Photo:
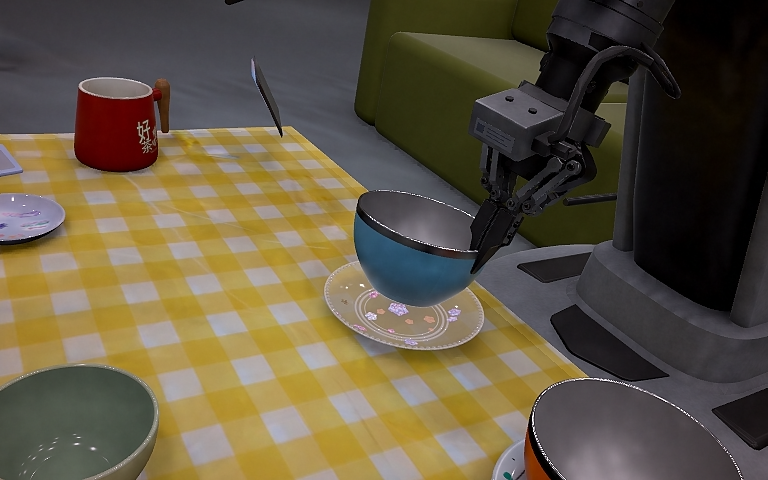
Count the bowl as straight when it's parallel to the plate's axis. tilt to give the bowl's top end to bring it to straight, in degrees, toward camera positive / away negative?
+6°
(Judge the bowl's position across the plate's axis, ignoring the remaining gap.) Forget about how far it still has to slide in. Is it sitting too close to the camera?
No
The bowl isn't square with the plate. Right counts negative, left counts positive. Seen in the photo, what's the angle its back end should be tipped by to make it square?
5°
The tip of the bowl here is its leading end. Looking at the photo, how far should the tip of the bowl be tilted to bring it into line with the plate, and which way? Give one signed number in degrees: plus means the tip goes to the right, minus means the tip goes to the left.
5°
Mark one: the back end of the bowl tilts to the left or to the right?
right
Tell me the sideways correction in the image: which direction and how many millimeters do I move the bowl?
Right, 2 mm
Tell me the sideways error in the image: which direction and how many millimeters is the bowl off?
Left, 2 mm
